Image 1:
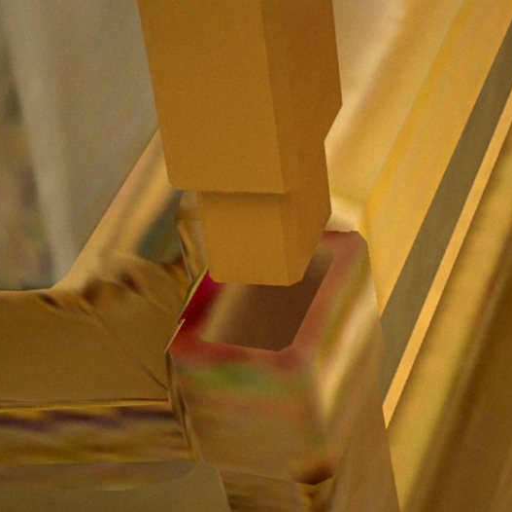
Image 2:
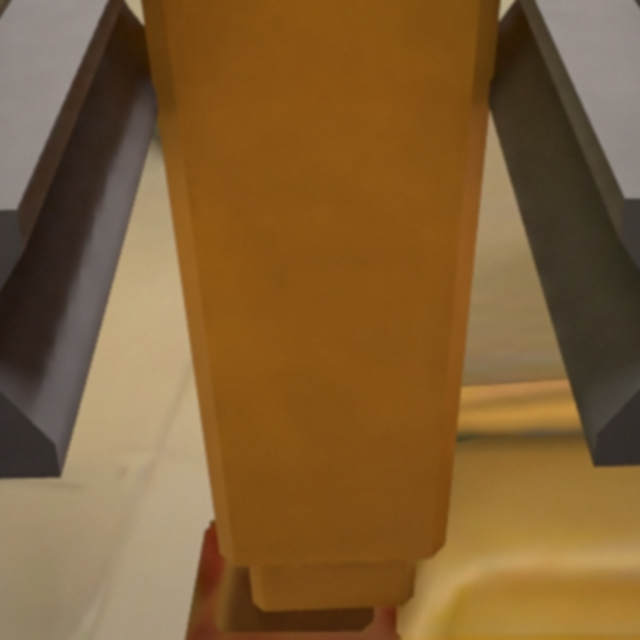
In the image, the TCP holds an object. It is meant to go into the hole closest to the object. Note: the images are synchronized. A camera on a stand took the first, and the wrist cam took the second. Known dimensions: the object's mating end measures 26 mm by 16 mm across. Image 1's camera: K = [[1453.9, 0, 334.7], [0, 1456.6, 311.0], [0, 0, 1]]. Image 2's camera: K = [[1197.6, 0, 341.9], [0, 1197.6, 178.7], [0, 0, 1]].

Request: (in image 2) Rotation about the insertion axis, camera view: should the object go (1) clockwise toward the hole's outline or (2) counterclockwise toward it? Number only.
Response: 1

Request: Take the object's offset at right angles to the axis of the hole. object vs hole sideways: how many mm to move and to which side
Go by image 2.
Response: 6.7 mm, left

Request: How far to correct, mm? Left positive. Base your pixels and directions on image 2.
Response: 6.7 mm

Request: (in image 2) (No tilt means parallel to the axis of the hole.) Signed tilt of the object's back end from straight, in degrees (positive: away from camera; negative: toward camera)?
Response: -3.5°

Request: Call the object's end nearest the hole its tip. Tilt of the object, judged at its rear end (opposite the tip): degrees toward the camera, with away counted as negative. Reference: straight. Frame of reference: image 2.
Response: 3.5°

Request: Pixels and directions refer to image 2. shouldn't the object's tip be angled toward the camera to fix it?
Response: yes

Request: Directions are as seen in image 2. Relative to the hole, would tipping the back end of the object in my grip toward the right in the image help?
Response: No

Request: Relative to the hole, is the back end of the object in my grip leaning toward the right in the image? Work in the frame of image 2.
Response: Yes
